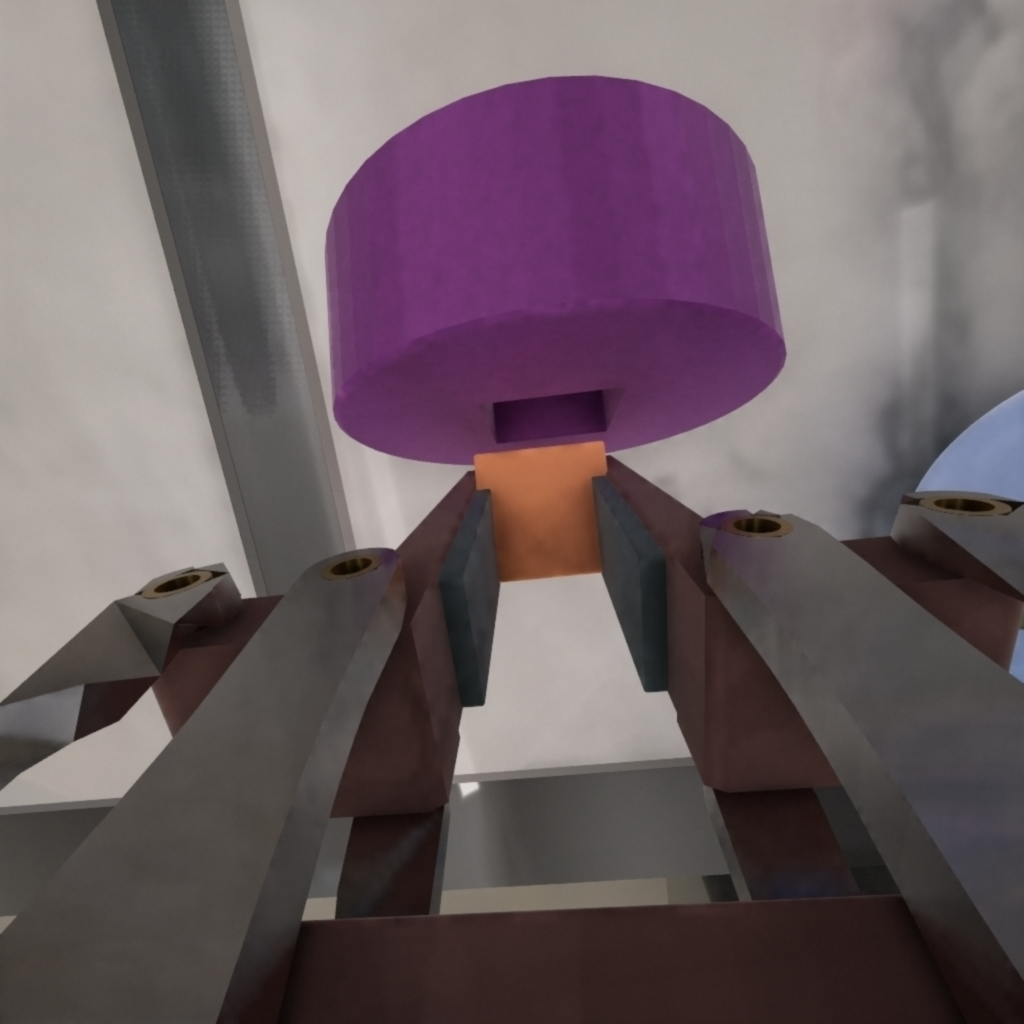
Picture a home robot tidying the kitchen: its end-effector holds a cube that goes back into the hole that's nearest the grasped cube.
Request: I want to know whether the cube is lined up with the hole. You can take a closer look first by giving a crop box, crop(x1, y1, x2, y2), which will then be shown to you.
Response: crop(360, 330, 640, 610)
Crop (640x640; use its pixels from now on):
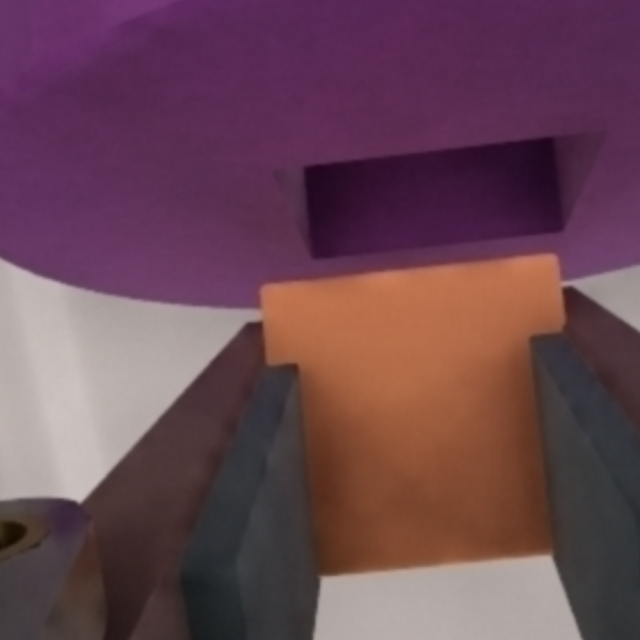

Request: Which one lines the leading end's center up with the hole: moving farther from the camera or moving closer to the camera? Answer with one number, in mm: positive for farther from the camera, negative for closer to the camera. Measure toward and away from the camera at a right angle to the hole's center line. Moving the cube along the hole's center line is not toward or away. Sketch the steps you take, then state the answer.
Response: Leading end at (406, 301), hole at (437, 205)
Gap along the axis ≈ 8.8 mm
Pushed straight in, it lands at (398, 221)
Its miss has a component of 11.5 px farther from the camera
Scale that way ≈ 2.81 px/mm
Offset = 11.5 / 2.81 = 4.1 mm
Answer: -4.1

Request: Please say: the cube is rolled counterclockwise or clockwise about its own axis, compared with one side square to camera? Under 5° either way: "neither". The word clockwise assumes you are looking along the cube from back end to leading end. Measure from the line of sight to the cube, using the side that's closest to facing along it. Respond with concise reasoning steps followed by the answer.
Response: Across its leading end, its midline runs from (277, 315) to (537, 287)
Square to the camera, that would run from (278, 316) to (537, 286)
So it's rolled about 2° clockwise
Answer: neither

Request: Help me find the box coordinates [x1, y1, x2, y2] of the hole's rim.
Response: [270, 129, 609, 260]

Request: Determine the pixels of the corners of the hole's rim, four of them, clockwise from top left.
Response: (270, 170), (609, 129), (563, 231), (312, 260)

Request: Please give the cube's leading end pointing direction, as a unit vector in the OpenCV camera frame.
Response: [-0.10, -0.99, 0.10]

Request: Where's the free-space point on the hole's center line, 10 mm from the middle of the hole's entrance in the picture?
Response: (447, 300)

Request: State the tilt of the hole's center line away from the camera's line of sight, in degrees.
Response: 73
